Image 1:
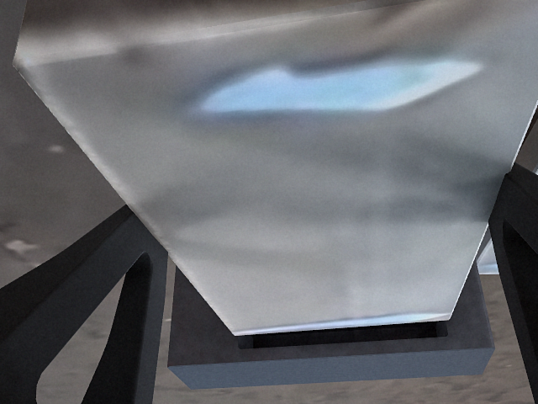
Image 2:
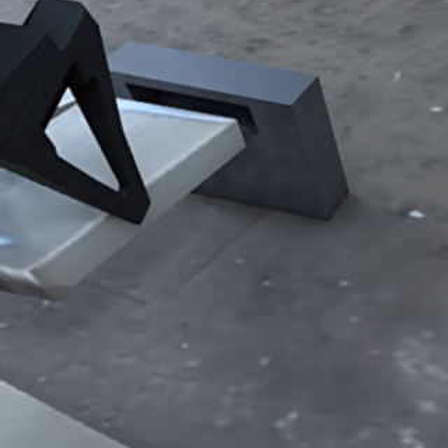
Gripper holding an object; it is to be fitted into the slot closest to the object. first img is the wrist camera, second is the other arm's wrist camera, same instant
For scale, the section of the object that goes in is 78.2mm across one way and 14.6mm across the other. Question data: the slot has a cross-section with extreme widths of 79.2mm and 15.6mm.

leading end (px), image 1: (336, 309)
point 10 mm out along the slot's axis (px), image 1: (337, 313)
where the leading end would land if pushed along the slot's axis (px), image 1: (338, 322)
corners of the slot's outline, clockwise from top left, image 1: (238, 311), (441, 297), (448, 336), (238, 349)
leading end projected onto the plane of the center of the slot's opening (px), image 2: (193, 110)
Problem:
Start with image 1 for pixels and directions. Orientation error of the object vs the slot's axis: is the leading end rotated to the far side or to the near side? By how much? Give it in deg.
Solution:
4.8° to the far side
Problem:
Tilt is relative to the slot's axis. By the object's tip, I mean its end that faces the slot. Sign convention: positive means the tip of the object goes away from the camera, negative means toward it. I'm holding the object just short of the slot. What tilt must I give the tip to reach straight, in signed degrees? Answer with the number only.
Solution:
-4.8
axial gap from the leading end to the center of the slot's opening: 13.2 mm
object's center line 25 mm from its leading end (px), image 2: (153, 140)
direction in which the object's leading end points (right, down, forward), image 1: [0.17, 0.45, 0.88]
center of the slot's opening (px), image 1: (339, 323)
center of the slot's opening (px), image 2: (192, 109)
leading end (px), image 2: (180, 121)
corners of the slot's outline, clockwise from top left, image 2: (123, 82), (248, 106), (259, 135), (139, 111)
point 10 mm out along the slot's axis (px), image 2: (183, 117)
